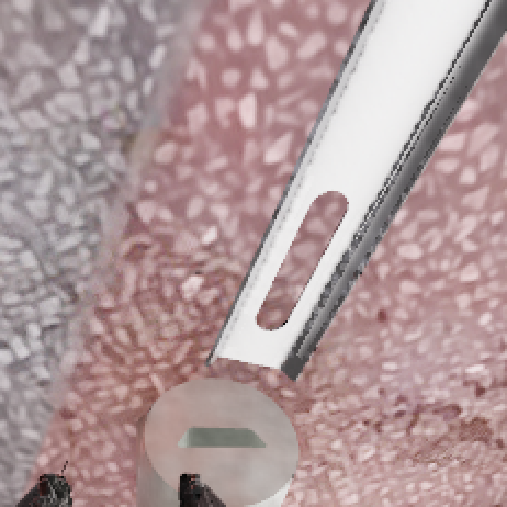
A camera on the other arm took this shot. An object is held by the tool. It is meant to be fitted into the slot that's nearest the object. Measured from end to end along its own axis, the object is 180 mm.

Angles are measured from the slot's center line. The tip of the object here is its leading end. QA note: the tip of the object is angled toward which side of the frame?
Left
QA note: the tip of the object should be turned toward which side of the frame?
Right
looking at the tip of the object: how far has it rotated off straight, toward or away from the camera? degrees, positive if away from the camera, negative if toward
-9°
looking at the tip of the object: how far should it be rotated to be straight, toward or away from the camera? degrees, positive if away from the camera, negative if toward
+9°
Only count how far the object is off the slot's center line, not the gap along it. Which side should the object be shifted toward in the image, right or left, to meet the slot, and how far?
Left, 2.4 mm
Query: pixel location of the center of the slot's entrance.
(220, 437)
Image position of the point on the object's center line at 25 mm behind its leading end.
(297, 275)
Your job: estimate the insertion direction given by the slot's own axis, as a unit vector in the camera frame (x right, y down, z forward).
[-0.06, 0.70, 0.71]
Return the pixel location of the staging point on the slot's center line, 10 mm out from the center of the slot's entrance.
(226, 412)
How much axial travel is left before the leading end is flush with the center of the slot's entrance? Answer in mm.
26.2 mm
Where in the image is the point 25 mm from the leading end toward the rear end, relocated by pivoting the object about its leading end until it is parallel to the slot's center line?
(273, 279)
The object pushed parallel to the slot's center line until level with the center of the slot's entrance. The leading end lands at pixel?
(231, 435)
